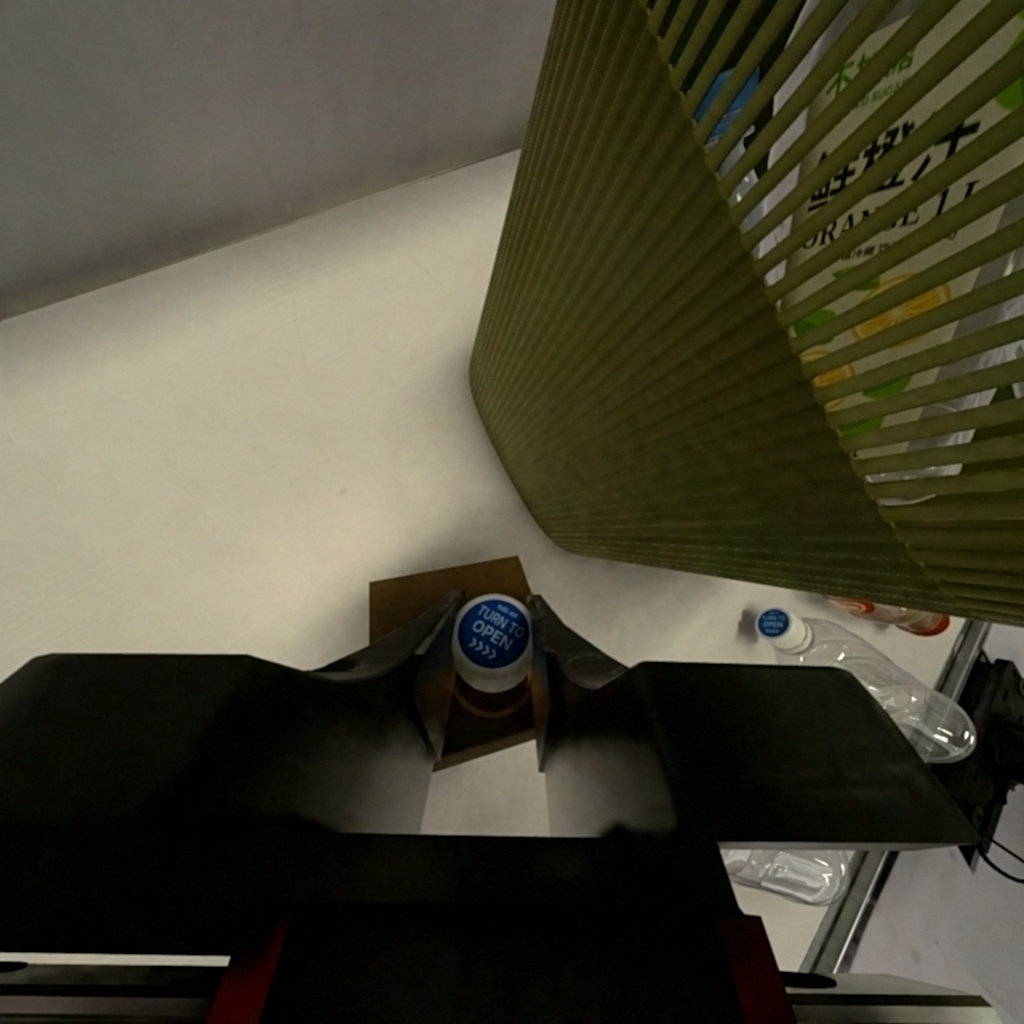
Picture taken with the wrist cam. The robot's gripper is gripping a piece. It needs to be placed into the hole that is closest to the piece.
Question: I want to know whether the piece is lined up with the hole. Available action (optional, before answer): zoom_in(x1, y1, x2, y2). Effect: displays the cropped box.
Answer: zoom_in(390, 570, 560, 740)
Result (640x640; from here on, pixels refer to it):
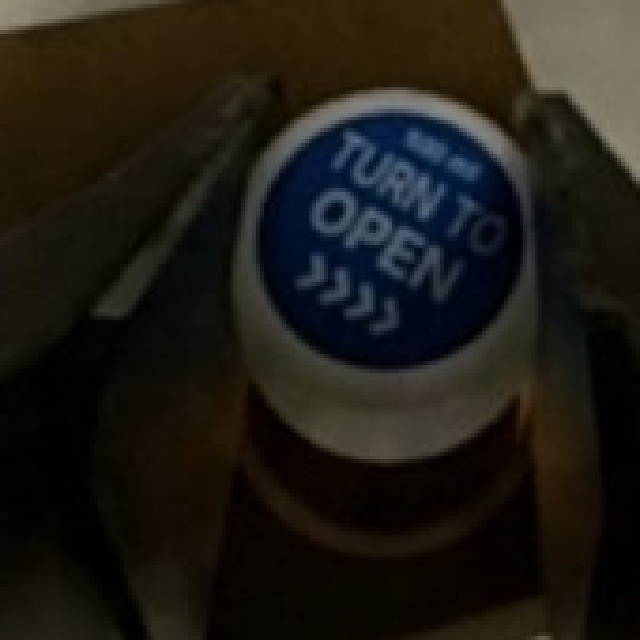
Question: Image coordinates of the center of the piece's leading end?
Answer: (392, 295)
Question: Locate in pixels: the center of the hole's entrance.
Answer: (387, 371)
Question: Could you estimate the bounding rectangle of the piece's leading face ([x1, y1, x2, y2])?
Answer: [237, 155, 544, 461]
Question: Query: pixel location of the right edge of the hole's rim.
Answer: (529, 389)
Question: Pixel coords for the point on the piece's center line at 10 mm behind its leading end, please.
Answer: (391, 253)
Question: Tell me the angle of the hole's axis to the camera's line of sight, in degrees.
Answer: 19
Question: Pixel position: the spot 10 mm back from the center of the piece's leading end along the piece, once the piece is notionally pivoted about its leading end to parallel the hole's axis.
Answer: (397, 253)
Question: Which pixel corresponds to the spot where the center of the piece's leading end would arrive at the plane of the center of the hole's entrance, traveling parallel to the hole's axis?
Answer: (382, 375)
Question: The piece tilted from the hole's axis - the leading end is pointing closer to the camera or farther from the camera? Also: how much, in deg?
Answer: 1 deg farther
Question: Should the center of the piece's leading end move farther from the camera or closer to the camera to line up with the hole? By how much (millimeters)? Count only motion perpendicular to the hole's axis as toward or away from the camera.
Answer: 0.5 mm farther
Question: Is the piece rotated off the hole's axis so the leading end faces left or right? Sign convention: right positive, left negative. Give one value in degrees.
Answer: 3
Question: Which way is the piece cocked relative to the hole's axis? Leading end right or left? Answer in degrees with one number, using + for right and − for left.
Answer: 3
